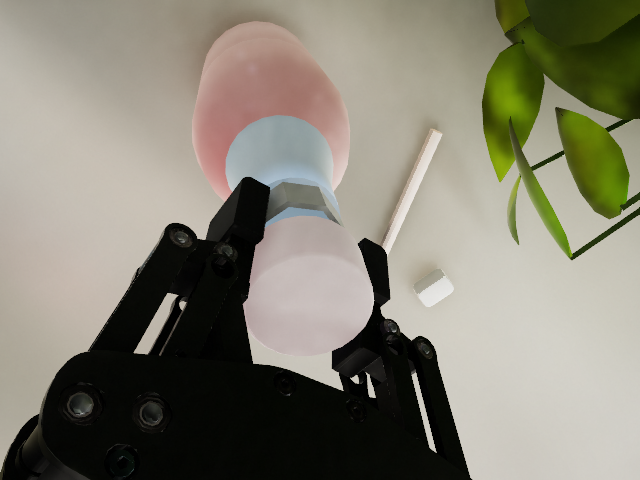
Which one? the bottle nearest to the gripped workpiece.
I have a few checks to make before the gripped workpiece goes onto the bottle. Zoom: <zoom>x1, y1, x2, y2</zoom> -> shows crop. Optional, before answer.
<zoom>240, 140, 450, 350</zoom>
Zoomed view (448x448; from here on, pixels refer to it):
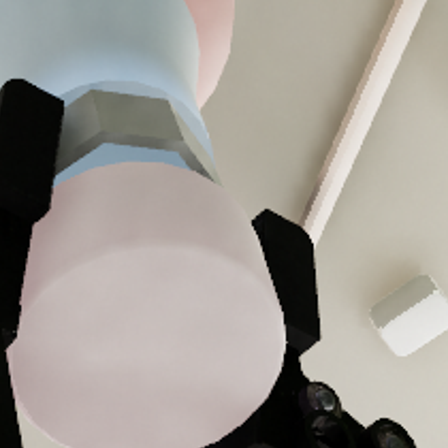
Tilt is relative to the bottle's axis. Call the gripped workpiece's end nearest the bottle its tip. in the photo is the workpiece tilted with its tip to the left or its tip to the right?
right
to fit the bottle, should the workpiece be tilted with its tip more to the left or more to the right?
left
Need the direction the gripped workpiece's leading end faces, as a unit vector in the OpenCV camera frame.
[-0.12, -0.52, 0.85]
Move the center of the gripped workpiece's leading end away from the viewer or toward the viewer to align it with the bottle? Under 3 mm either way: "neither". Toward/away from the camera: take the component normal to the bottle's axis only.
toward
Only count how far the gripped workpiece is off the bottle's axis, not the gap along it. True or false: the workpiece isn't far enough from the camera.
False
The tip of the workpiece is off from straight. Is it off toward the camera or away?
toward
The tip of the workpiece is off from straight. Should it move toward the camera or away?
away
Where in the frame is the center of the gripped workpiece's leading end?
(133, 274)
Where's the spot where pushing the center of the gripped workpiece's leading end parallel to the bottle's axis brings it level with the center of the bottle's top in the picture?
(131, 265)
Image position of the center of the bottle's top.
(124, 226)
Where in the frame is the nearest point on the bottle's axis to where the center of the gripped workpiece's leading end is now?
(126, 235)
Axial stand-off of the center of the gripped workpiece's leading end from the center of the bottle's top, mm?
2 mm
